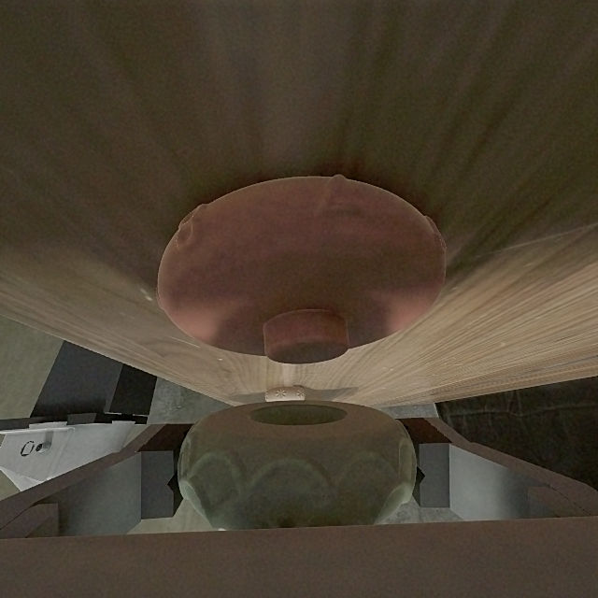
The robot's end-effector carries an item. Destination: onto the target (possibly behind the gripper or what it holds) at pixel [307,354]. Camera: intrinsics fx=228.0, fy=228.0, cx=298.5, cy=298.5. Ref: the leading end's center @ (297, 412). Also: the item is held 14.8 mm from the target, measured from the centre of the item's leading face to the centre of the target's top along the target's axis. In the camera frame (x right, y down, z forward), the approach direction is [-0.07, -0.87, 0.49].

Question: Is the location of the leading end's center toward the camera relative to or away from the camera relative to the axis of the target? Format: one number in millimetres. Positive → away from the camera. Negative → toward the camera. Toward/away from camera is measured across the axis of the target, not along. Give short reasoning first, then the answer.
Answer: Leading end at (297, 412), target at (307, 354)
Gap along the axis ≈ 14.8 mm
Pushed straight on, it lands at (294, 366)
Its miss has a component of 10.6 px away from the camera
Scale that way ≈ 0.75 px/mm
Offset = 10.6 / 0.75 = 14.1 mm
So: 14.1
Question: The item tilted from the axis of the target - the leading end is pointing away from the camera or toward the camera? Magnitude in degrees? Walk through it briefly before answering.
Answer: If it were straight, the item would be seen about 87° from end-on
It's seen about 101° from end-on
Its back end leans 101 - 87 = 14° away from the camera, so its leading end points toward the camera
So: toward, 14°
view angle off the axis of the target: 75°
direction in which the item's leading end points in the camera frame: [-0.01, -0.96, 0.27]
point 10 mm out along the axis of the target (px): (310, 389)
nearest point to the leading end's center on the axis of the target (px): (312, 408)
